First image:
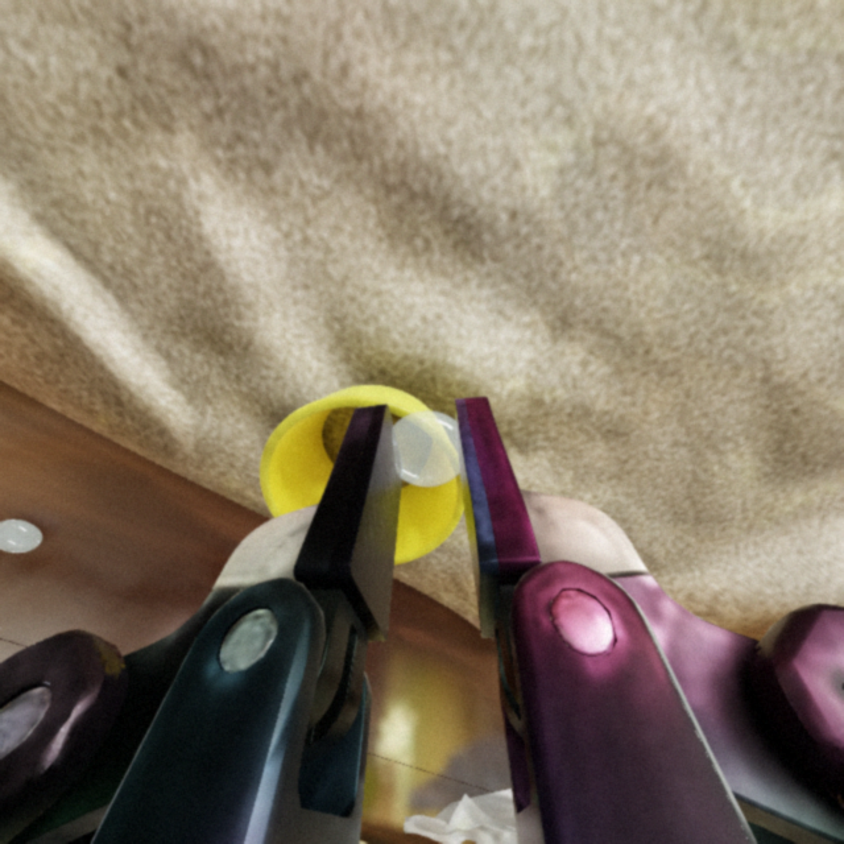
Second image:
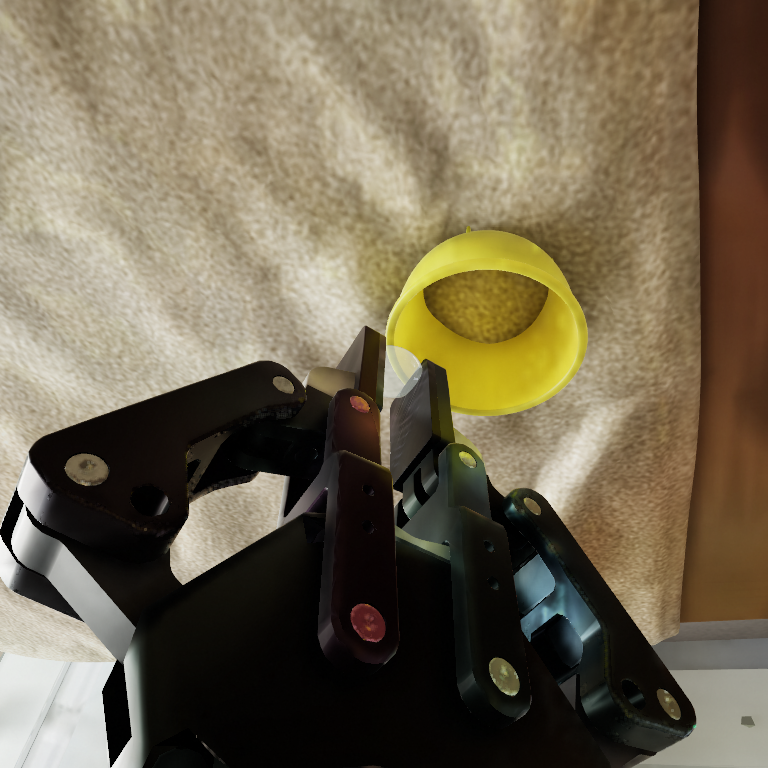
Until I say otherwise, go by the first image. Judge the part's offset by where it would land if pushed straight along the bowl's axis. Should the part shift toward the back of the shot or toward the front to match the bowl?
Toward the back
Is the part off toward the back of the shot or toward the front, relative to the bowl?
Toward the front
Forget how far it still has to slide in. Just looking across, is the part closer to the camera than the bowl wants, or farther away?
closer
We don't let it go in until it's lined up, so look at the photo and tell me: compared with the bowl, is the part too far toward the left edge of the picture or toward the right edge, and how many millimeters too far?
Toward the right edge, 13.4 mm
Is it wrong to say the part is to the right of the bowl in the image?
No
